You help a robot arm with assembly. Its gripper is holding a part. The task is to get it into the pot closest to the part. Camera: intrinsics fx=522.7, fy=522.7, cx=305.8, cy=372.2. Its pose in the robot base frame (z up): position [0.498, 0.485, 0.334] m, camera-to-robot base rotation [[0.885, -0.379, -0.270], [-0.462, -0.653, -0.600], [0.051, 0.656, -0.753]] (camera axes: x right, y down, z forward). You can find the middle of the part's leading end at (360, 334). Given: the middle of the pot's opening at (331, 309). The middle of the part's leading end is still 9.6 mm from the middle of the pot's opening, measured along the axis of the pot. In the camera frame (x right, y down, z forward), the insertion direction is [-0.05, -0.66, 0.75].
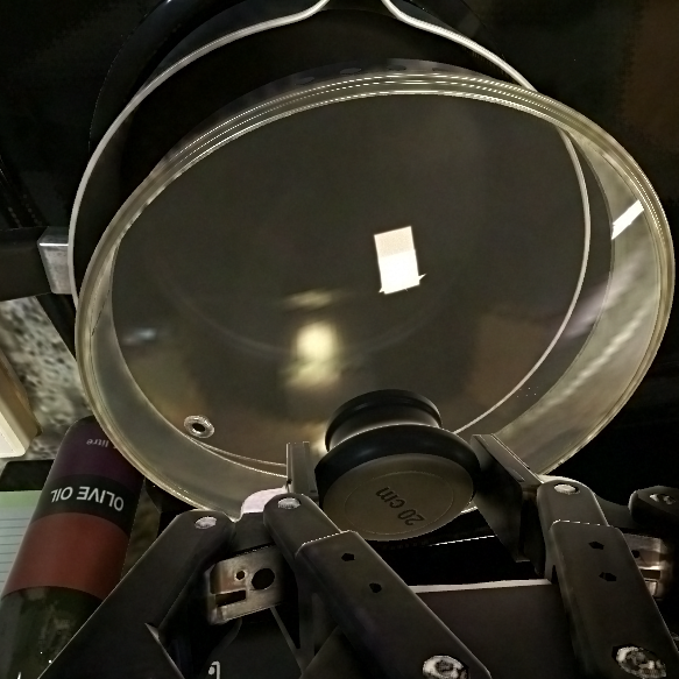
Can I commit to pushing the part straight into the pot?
No. Shift the part 10 mm left and 8 mm towards the camera. Then slide it straight in.

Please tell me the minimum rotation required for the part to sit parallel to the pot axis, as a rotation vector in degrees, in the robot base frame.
[-2, 0, 0]

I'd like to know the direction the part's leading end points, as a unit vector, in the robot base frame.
[0.00, 0.03, -1.00]

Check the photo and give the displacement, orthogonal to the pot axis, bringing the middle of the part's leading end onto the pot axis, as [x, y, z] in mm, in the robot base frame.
[-7.4, 10.6, 0.0]

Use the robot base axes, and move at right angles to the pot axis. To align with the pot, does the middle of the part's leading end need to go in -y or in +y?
+y
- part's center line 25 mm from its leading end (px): (370, 376)
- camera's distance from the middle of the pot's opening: 21.7 cm
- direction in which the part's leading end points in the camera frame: [-0.06, -0.68, 0.73]
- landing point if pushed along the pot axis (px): (357, 321)
